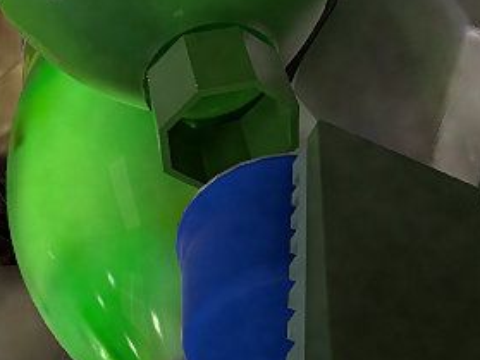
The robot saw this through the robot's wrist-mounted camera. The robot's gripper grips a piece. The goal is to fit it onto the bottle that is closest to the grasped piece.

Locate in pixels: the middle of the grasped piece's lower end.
(287, 238)
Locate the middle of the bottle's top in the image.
(231, 139)
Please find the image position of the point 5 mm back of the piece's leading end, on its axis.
(291, 265)
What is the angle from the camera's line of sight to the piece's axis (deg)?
47°
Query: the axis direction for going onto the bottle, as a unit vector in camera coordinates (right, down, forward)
[-0.24, -0.55, 0.80]
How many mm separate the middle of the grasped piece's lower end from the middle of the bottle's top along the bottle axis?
24.3 mm
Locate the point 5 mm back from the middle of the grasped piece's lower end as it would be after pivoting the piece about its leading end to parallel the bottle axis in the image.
(297, 266)
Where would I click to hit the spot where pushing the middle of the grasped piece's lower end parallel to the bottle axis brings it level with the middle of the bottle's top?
(249, 122)
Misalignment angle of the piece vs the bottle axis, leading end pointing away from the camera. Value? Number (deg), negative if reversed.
6
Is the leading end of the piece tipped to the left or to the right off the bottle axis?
Right
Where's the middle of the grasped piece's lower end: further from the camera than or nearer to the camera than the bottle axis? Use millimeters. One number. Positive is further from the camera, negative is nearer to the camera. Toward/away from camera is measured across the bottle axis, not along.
-2.3
